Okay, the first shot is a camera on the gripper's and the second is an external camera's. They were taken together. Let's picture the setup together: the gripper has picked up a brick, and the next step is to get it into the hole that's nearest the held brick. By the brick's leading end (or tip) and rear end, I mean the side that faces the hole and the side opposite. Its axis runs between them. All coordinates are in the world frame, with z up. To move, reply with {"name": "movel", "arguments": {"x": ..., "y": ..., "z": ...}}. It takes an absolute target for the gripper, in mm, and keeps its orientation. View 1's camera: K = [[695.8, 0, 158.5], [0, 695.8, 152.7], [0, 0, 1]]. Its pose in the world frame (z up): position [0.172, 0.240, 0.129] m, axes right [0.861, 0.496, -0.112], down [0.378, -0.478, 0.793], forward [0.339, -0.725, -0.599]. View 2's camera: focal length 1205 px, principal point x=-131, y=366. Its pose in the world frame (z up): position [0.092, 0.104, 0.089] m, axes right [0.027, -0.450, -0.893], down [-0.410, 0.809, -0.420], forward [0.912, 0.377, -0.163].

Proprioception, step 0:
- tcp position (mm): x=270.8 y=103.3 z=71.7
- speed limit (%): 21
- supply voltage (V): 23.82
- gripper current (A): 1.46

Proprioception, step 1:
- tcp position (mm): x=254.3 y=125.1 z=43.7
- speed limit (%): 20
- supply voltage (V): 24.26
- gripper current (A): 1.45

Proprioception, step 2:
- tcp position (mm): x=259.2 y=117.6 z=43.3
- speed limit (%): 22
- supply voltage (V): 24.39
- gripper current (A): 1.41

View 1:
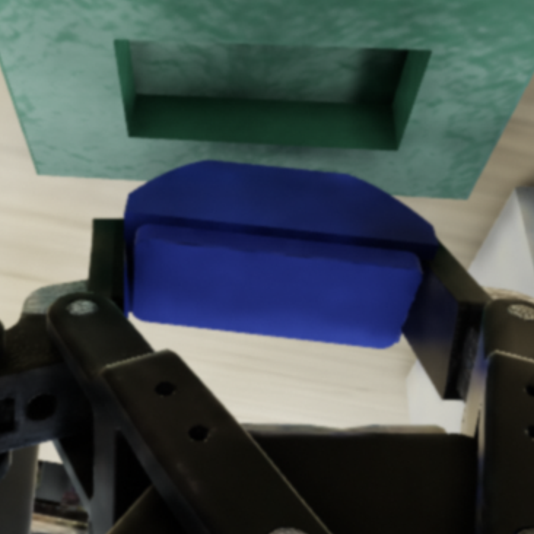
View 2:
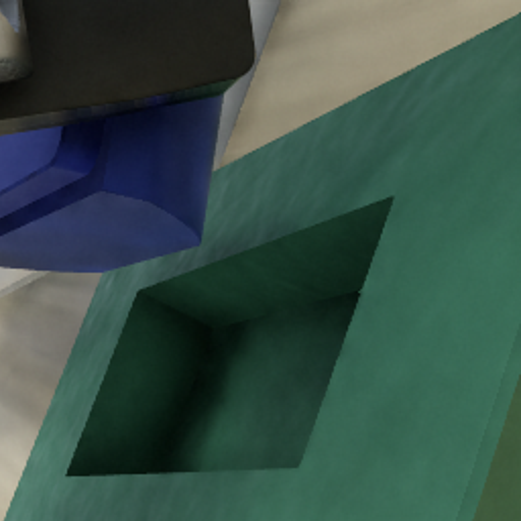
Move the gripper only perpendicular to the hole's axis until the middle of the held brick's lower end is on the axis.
{"name": "movel", "arguments": {"x": 242.6, "y": 138.0, "z": 43.3}}
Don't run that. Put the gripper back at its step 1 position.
{"name": "movel", "arguments": {"x": 254.3, "y": 125.1, "z": 43.7}}
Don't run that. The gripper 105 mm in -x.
{"name": "movel", "arguments": {"x": 154.2, "y": 117.6, "z": 43.3}}
